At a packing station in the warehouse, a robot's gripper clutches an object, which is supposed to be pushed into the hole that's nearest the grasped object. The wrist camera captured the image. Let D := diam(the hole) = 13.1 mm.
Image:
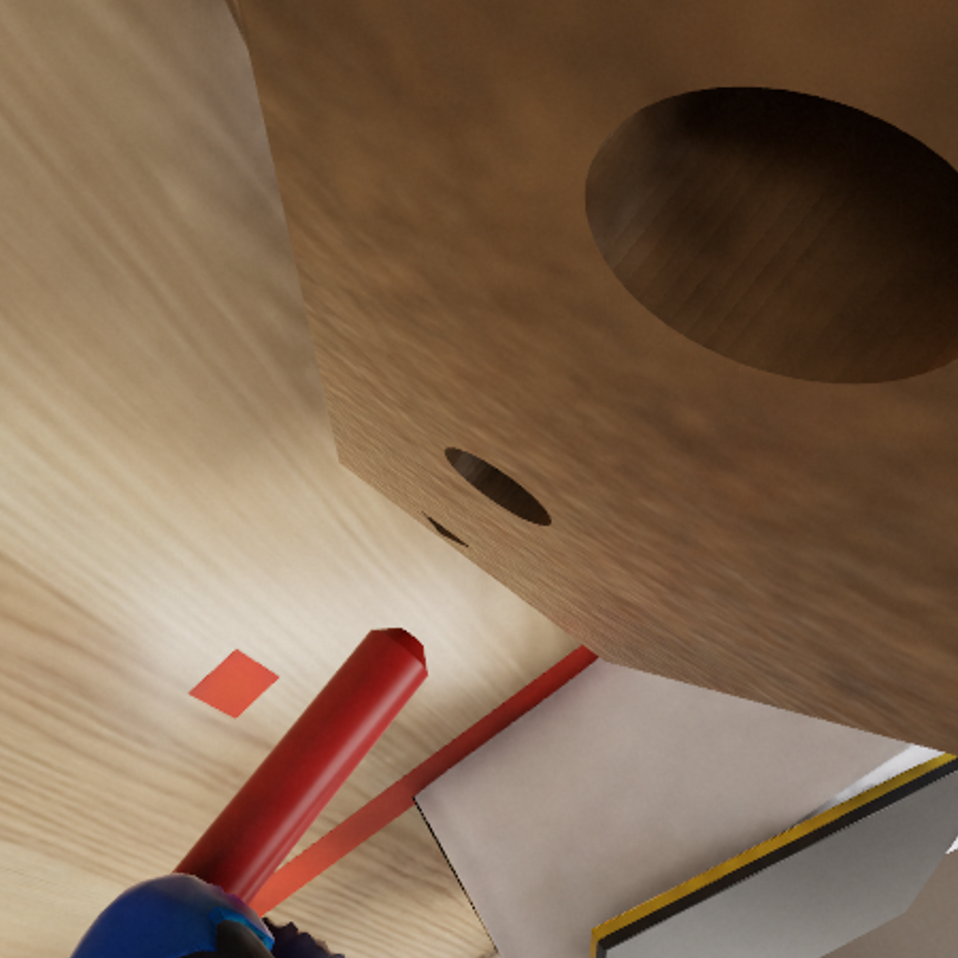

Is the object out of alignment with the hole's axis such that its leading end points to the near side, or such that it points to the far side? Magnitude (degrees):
14° to the far side

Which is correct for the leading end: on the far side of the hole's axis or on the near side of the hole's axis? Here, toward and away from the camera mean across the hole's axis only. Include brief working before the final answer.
Leading end at [410, 638], hole at [496, 487]
Gap along the axis ≈ 17.9 mm
Pushed straight in, it lands at [509, 511]
Its miss has a component of 12.4 px to the far side
Scale that way ≈ 2.06 px/mm
Offset = 12.4 / 2.06 = 6.0 mm
Answer: Far side

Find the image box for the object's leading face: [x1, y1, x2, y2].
[387, 618, 435, 657]

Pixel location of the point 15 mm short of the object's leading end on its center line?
[325, 744]

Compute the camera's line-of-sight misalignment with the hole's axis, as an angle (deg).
77

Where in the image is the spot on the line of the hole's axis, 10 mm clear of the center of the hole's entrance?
[436, 563]
